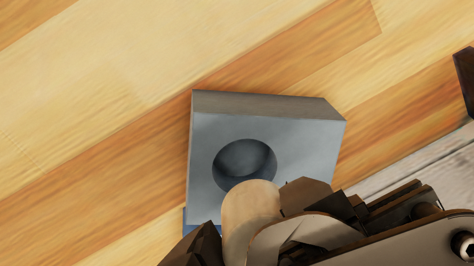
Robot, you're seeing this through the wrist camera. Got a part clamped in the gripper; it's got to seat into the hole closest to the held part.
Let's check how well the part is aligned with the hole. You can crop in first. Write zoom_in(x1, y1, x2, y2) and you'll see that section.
zoom_in(140, 106, 300, 266)
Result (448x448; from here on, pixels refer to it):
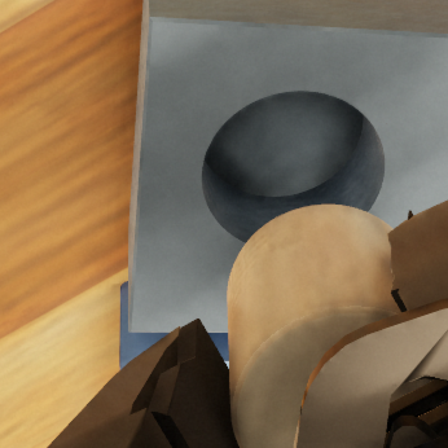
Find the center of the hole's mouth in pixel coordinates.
[294, 174]
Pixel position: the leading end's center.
[323, 289]
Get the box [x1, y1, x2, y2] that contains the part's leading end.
[227, 200, 417, 372]
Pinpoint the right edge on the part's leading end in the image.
[416, 264]
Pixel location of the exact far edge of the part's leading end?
[345, 369]
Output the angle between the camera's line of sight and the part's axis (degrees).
30
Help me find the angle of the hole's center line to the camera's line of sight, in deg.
32
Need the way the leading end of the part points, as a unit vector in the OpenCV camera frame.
[-0.06, -0.29, 0.95]
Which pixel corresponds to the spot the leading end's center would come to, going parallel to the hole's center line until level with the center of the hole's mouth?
[297, 194]
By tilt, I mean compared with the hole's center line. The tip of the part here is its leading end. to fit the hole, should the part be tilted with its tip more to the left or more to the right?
left
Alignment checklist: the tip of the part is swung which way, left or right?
right
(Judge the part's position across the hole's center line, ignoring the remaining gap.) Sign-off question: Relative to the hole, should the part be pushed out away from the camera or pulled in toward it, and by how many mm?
In toward the camera, 4.2 mm
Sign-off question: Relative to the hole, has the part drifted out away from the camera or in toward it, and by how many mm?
Out away from the camera, 4.2 mm
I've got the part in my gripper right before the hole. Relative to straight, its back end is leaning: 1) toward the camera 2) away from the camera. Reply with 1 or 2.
1
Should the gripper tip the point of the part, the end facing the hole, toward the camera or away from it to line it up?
Toward the camera
